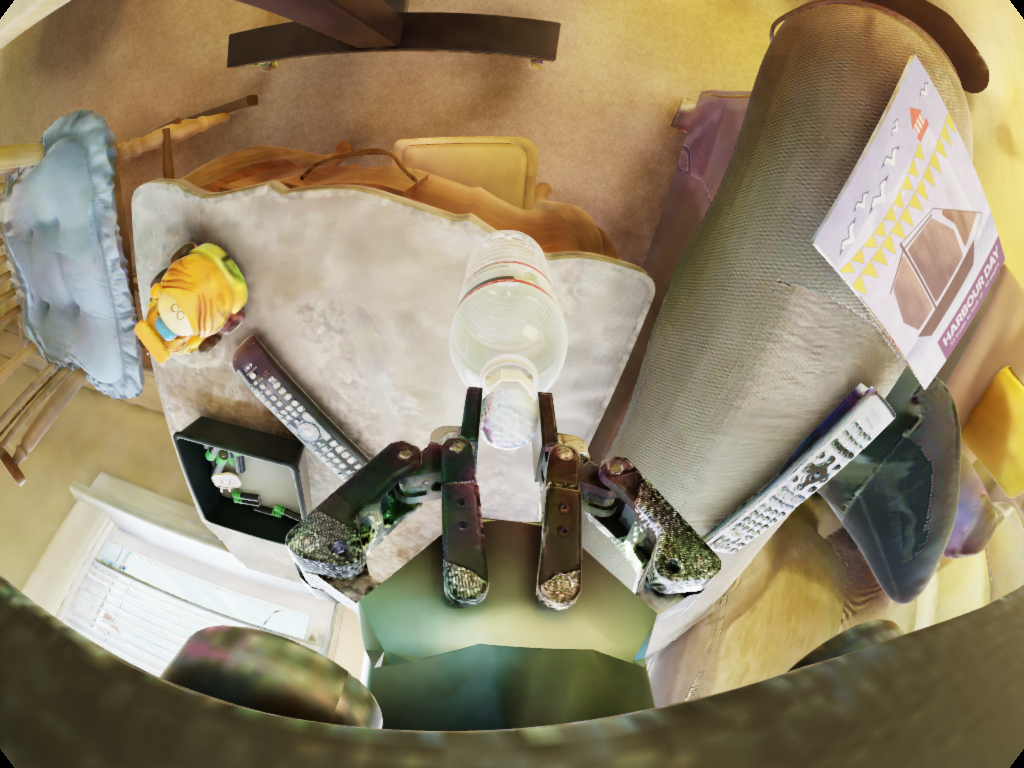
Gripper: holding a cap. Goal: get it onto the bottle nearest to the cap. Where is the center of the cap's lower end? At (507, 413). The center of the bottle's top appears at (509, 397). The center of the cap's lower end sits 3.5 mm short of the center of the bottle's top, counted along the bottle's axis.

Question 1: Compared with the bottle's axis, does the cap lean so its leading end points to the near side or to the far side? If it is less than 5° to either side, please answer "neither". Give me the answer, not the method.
neither
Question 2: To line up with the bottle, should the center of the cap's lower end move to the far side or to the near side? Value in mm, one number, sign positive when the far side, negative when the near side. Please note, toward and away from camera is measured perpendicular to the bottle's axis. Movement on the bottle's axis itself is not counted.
-6
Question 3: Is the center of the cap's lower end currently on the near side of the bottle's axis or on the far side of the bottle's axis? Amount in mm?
6 mm to the far side
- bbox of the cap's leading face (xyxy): [477, 388, 537, 436]
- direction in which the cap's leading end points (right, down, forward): [-0.01, -0.55, 0.84]
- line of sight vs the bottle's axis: 36°
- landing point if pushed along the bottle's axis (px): (507, 408)
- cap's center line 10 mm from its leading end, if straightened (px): (507, 427)
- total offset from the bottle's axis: 6 mm
